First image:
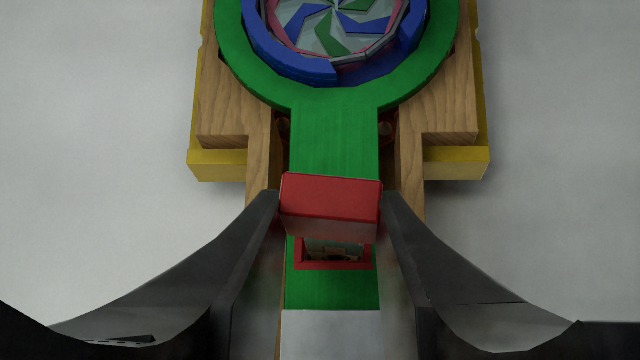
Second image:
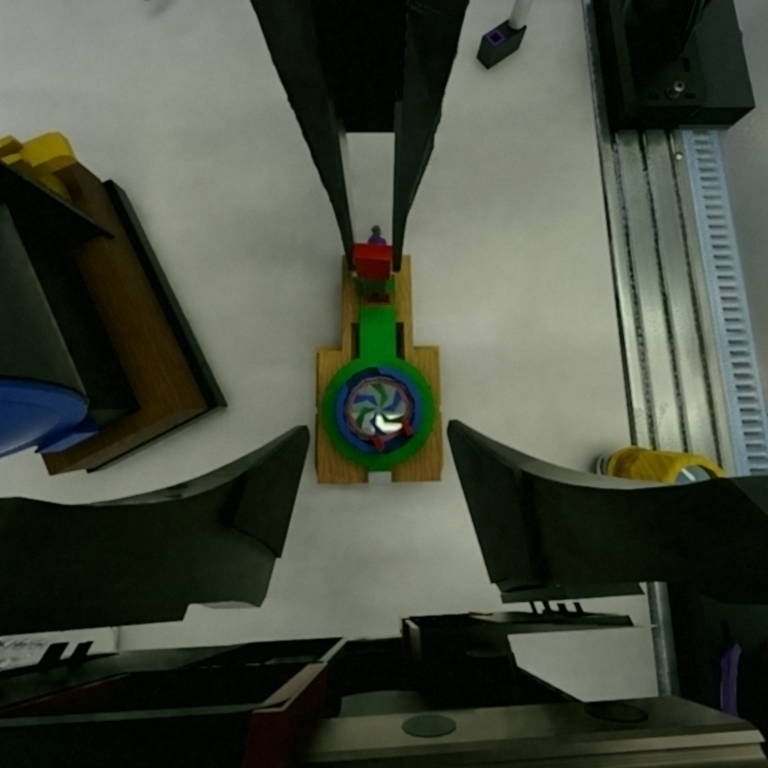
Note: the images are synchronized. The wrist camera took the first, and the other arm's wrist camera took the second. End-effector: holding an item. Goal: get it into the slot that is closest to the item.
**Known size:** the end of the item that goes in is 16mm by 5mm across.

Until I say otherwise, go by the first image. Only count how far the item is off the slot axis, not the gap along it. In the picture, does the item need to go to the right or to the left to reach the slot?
It needs to go to the left.
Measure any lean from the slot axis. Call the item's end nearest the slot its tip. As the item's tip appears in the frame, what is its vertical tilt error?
Tip tilted up
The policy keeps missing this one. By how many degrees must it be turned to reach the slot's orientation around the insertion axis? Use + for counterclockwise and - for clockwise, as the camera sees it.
6°
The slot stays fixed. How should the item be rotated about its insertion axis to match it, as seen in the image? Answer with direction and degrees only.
counterclockwise 6 degrees
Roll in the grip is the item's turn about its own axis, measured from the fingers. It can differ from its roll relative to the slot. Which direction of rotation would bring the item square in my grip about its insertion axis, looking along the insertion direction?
Counterclockwise
